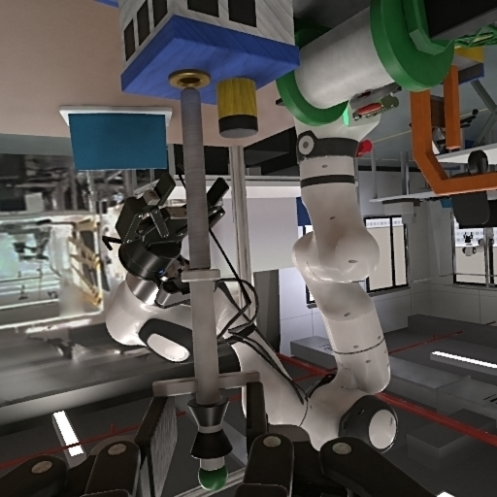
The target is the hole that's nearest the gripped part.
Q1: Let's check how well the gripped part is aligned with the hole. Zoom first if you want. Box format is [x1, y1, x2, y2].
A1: [130, 50, 240, 160]
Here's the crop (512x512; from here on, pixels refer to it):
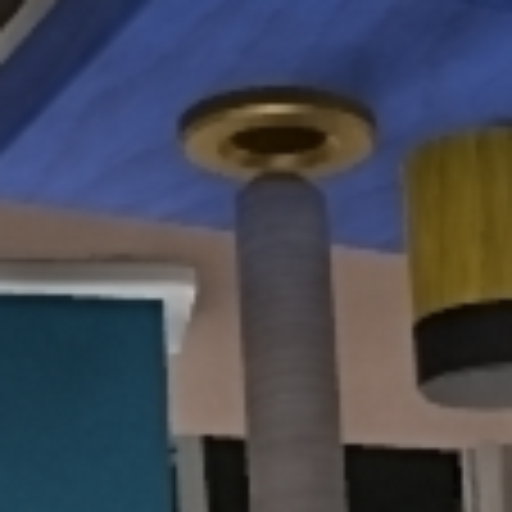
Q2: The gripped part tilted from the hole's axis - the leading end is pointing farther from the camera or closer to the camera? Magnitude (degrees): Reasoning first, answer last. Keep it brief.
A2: If it were straight, the gripped part would be seen about 71° from end-on
It's seen about 64° from end-on
Its tail end leans 71 - 64 = 7° closer to the camera, so its leading end points farther from the camera
Answer: Farther, 7°
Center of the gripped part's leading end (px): [279, 181]
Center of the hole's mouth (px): [279, 148]
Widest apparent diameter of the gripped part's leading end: 88 px
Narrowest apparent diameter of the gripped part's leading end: 40 px
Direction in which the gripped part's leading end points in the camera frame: [-0.07, -0.99, 0.08]
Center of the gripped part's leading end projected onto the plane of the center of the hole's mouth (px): [276, 138]
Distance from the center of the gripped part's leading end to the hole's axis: 2.4 mm
